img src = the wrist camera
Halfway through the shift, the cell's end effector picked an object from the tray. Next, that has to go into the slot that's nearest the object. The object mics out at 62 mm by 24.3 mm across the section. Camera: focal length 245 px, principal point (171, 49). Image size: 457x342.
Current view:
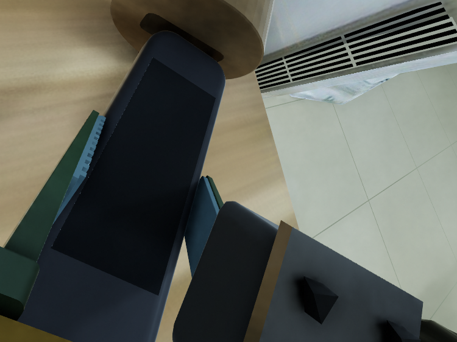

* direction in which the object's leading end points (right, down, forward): [0.35, -0.72, 0.60]
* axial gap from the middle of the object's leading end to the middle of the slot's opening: 4 mm
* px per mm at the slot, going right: 1.4

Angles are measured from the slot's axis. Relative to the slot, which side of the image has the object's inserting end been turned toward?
Right

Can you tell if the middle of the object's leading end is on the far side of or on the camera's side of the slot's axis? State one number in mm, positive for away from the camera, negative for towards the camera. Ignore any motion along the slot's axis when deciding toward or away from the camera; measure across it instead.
2

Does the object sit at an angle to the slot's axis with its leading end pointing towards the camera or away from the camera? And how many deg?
away, 9.1°

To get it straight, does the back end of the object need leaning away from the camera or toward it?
Away from the camera
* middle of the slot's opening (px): (181, 41)

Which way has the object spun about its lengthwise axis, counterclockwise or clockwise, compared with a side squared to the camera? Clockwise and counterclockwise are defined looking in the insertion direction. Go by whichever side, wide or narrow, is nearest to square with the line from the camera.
clockwise
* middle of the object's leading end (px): (189, 51)
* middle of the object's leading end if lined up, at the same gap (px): (179, 46)

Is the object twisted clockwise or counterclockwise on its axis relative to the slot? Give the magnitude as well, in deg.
counterclockwise, 0.2°
